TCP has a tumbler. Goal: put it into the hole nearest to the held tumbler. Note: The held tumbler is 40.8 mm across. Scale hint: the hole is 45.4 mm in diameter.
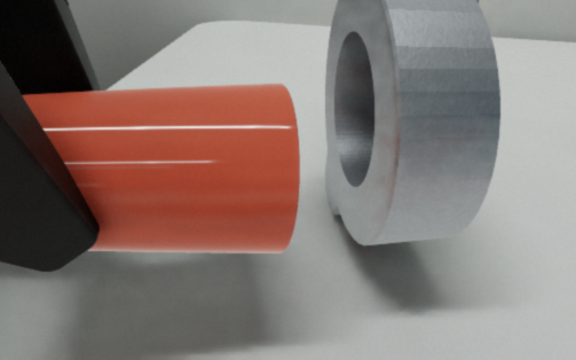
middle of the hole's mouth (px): (351, 109)
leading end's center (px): (278, 167)
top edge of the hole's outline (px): (348, 33)
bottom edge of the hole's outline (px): (353, 186)
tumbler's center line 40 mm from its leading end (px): (92, 169)
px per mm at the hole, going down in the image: 3.4
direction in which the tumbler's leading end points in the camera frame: [0.93, 0.01, 0.37]
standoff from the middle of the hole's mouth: 23 mm
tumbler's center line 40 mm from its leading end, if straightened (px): (97, 175)
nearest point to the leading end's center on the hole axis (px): (271, 111)
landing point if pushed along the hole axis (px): (370, 162)
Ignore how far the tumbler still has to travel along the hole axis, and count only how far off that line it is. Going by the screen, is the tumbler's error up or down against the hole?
The error is down on the screen.
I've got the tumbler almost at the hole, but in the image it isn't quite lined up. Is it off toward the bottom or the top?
bottom
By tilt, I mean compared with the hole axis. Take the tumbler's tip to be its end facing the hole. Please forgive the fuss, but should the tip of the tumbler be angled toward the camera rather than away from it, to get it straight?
Yes
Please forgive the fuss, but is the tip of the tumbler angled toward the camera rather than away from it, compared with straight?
No
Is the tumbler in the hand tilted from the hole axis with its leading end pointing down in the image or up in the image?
down
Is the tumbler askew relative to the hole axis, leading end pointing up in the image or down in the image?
down
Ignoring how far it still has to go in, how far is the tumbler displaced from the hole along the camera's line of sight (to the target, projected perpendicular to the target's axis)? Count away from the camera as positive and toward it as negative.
-17 mm
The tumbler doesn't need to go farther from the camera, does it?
Yes, it does.
